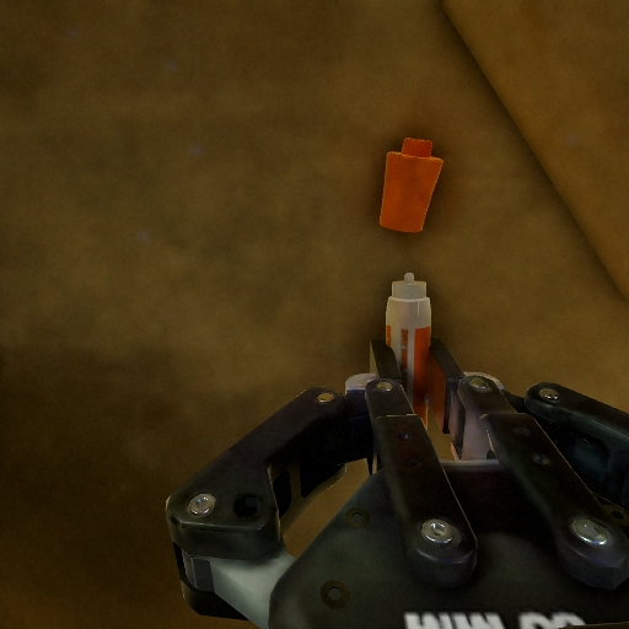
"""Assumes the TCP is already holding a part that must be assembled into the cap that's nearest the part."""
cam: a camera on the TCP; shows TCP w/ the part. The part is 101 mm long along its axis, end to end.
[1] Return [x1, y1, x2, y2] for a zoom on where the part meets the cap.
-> [320, 160, 530, 370]
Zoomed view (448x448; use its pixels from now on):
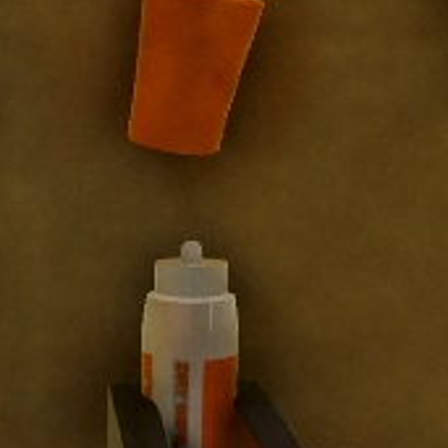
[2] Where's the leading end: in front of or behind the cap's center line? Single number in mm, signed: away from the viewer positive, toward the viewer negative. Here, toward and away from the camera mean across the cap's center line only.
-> 2
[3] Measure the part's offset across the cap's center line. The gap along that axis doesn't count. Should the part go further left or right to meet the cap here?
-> left
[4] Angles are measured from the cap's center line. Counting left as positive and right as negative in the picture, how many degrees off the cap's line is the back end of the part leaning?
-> -11°
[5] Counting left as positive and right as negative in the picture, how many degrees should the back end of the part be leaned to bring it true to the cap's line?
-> 11°
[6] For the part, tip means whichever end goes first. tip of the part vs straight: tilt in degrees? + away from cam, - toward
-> +12°
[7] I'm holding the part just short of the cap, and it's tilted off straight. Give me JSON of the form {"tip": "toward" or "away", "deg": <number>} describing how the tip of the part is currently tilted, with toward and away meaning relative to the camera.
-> {"tip": "away", "deg": 12}
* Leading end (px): [191, 240]
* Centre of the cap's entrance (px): [172, 141]
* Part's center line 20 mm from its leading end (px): [188, 349]
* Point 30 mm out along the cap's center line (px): [138, 301]
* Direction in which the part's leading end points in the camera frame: [-0.03, -0.98, -0.22]
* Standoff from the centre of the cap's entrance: 17 mm
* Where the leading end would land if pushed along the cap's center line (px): [214, 146]
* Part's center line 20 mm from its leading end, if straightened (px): [168, 339]
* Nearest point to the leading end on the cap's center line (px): [152, 236]
